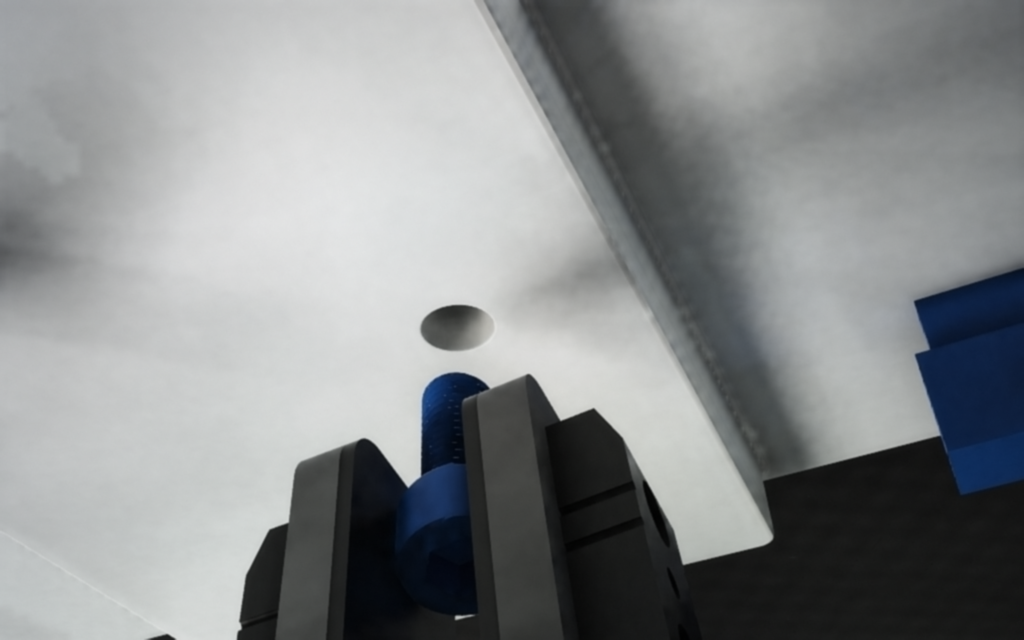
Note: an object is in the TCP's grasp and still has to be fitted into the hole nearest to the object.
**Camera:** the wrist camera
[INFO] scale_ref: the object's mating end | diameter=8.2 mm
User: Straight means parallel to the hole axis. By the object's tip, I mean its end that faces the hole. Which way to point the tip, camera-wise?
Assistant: Toward the camera.
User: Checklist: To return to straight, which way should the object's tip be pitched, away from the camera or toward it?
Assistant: The tip should be pitched 20° toward the camera.
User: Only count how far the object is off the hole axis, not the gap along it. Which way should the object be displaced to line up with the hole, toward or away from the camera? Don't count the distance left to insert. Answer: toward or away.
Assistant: away
